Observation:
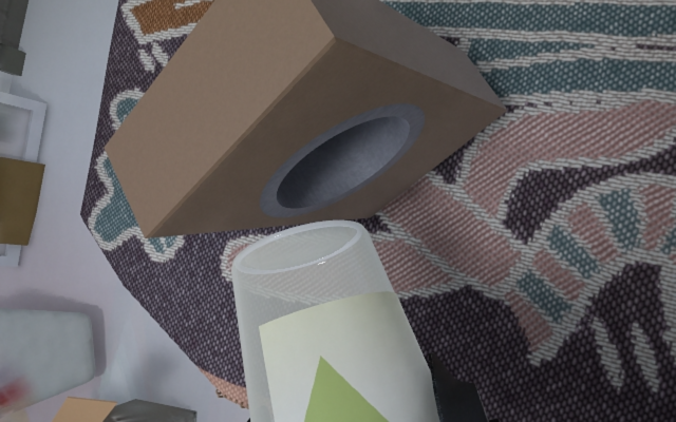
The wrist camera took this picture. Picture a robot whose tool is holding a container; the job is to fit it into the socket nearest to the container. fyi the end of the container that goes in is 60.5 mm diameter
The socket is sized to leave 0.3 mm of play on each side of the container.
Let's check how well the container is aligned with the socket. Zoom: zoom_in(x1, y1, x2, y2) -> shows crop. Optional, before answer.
zoom_in(60, 2, 480, 422)
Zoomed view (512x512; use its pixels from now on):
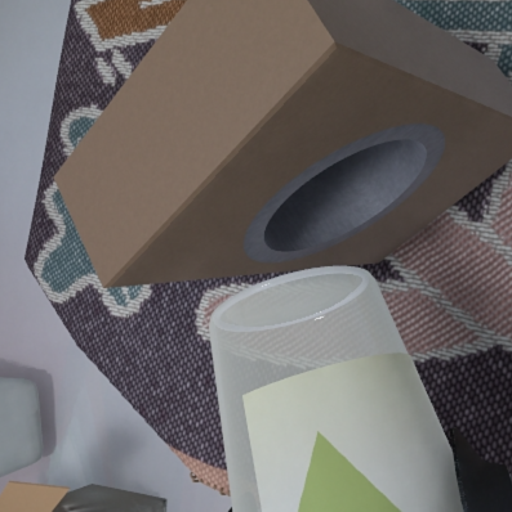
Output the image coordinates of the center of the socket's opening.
[346, 199]
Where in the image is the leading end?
[288, 297]
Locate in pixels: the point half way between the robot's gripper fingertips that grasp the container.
[350, 462]
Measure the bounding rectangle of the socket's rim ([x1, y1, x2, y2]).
[263, 139, 426, 251]
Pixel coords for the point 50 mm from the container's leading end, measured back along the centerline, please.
[334, 448]
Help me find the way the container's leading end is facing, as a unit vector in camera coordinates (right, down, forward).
[-0.30, -0.89, 0.34]
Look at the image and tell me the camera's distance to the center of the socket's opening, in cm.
21.5 cm
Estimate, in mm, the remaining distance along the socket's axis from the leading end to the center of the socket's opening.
18.2 mm
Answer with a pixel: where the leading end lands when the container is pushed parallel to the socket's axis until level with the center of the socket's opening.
[263, 251]
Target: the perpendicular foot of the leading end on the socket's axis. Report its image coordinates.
[374, 244]
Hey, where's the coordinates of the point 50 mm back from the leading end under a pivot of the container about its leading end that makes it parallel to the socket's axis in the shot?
[364, 435]
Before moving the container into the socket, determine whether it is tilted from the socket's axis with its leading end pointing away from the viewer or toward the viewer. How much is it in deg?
away, 3°
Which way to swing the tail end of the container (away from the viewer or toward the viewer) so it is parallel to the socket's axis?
away
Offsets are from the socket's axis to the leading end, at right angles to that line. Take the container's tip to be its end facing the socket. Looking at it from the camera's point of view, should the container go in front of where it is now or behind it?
front
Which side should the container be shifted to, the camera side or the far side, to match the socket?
The camera side, 3.8 mm.
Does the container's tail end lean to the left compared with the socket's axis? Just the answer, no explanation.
yes
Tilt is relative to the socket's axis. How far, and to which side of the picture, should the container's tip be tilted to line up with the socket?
11° to the left
